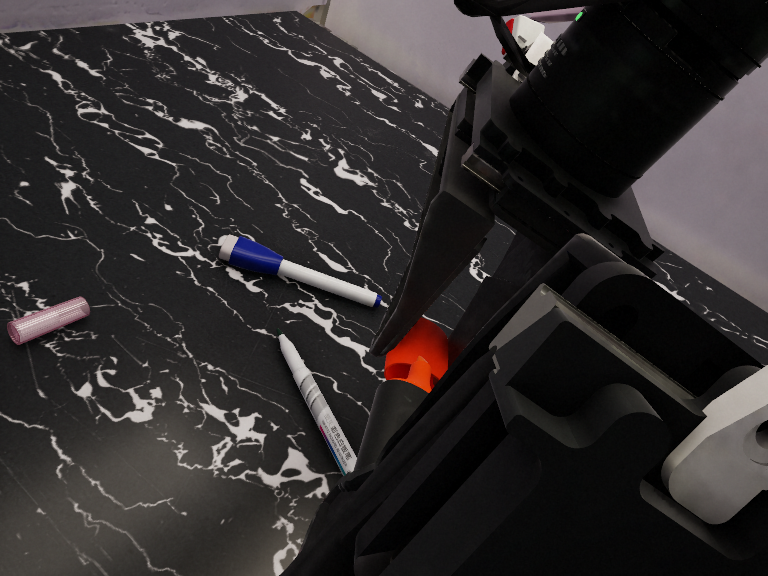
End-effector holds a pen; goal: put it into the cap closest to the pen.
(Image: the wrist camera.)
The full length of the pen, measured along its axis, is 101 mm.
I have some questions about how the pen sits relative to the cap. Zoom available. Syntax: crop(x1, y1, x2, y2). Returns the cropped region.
crop(320, 250, 500, 430)
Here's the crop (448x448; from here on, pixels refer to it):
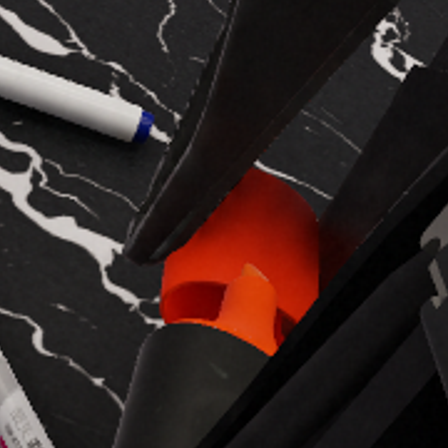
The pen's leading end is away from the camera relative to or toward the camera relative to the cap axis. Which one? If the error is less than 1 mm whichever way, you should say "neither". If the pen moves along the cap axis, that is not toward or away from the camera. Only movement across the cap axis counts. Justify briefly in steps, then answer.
Leading end at (256, 270), cap at (237, 331)
Gap along the axis ≈ 2.9 mm
Pushed straight in, it lands at (258, 257)
Its miss has a component of 75.5 px toward the camera
Scale that way ≈ 4.82 px/mm
Offset = 75.5 / 4.82 = 15.7 mm
So: Toward
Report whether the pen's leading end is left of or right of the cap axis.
Right
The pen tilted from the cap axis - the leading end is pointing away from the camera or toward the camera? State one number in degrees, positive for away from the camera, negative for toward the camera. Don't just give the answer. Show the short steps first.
If it were straight, the pen would be seen about 41° from end-on
It's seen about 37° from end-on
Its back end leans 41 - 37 = 4° toward the camera, so its leading end points away from the camera
So: 4
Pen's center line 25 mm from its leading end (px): (233, 378)
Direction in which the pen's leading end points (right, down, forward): [0.18, -0.50, 0.85]
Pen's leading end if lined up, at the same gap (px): (235, 343)
